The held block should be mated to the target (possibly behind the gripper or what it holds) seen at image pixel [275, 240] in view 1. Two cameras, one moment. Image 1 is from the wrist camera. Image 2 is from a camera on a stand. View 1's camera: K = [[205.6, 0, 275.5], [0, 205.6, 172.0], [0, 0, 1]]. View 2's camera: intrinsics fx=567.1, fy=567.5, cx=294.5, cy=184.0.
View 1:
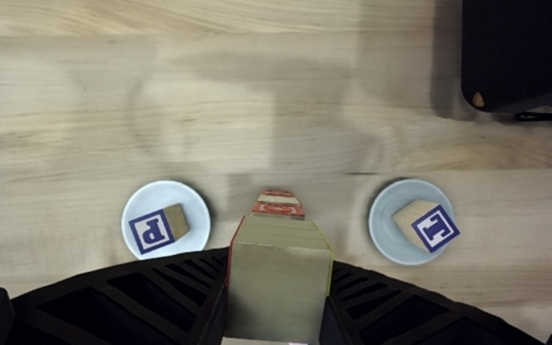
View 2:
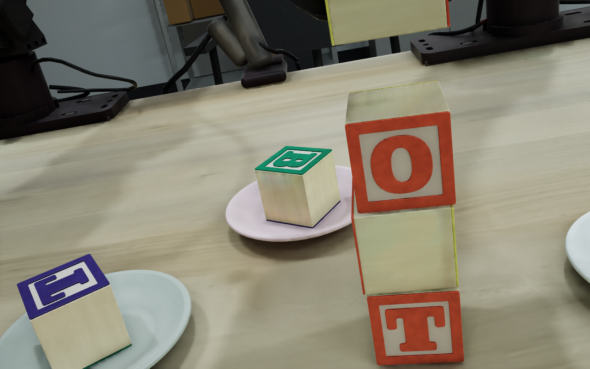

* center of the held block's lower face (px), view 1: [275, 251]
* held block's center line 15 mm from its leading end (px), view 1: [276, 269]
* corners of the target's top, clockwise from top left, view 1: [251, 210], [305, 215], [300, 270], [246, 266]
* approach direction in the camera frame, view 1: [-0.01, -0.01, 1.00]
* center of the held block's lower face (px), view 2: [389, 28]
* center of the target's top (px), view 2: [394, 101]
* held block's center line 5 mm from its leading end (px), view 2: [386, 9]
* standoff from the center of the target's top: 22.2 mm
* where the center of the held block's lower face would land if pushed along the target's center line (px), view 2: [397, 104]
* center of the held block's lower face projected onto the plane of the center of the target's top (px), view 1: [275, 234]
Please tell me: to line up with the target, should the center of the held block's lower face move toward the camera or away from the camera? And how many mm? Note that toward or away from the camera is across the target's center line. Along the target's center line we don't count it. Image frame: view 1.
3.2 mm away
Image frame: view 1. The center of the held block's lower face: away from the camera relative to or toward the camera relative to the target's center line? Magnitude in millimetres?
3.2 mm toward
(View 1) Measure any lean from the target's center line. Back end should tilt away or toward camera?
toward
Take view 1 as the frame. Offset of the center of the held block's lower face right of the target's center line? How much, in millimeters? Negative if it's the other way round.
-0.2
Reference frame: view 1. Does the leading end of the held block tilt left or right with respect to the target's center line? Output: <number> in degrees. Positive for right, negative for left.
0
